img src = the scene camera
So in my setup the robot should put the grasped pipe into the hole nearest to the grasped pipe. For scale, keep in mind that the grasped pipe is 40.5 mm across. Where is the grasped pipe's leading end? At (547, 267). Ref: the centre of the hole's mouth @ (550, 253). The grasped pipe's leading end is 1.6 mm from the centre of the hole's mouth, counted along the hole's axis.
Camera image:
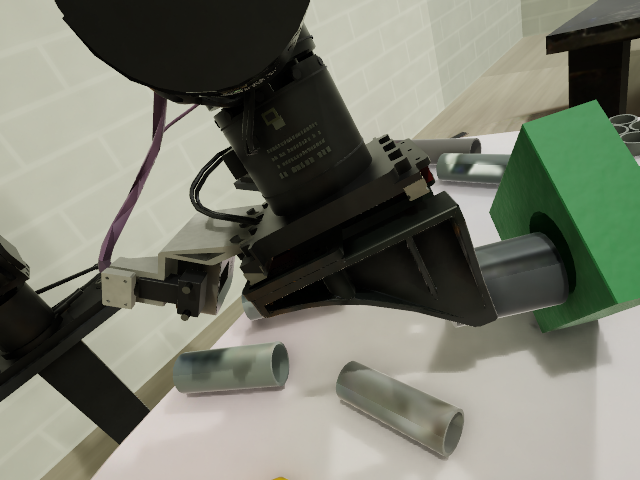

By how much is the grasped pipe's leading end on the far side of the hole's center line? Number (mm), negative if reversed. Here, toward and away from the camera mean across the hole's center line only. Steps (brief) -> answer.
Leading end at (547, 267), hole at (550, 253)
Gap along the axis ≈ 1.6 mm
Pushed straight in, it lands at (550, 266)
Its miss has a component of 5.0 px away from the camera
Scale that way ≈ 0.71 px/mm
Offset = 5.0 / 0.71 = 7.0 mm
Final answer: 7.0
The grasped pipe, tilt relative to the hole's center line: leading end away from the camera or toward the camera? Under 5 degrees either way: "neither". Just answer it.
neither
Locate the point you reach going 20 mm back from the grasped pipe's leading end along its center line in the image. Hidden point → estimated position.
(510, 276)
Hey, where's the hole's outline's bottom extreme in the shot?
(567, 295)
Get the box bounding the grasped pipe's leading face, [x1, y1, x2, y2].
[530, 232, 568, 303]
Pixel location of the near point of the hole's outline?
(569, 247)
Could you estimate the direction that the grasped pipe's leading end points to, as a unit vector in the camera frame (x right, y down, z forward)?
[0.96, -0.25, -0.13]
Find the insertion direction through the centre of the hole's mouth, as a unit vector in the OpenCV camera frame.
[0.94, -0.29, -0.15]
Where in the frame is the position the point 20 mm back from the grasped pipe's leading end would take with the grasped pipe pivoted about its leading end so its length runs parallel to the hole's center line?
(510, 277)
